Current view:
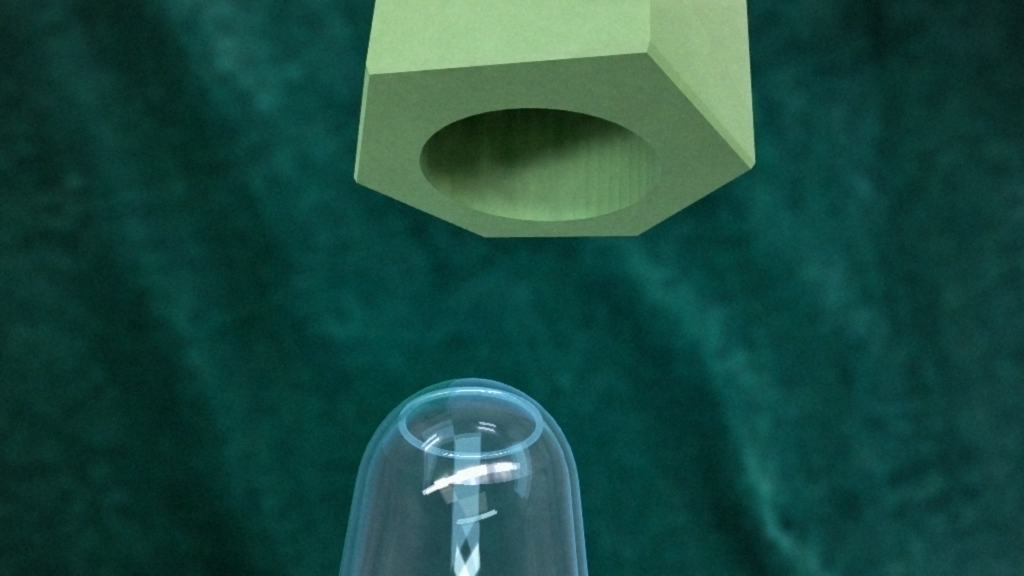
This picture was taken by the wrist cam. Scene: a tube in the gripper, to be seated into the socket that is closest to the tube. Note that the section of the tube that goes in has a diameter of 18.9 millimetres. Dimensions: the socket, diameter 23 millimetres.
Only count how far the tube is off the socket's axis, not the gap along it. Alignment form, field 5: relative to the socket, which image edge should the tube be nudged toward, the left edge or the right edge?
Right edge
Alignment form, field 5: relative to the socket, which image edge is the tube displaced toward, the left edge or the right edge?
Left edge
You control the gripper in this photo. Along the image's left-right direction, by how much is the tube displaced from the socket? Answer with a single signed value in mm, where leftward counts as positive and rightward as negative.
+5.0 mm
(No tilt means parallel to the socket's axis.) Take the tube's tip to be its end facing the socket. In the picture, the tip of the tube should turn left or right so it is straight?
right
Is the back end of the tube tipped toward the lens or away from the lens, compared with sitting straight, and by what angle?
Toward the lens, 27°
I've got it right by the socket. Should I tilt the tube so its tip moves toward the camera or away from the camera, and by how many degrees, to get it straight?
Tip toward the camera, 27°
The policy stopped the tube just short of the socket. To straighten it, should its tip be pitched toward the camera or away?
Its tip should be pitched toward the camera.
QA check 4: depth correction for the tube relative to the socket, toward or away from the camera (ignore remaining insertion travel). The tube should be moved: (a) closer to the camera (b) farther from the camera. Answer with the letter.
a
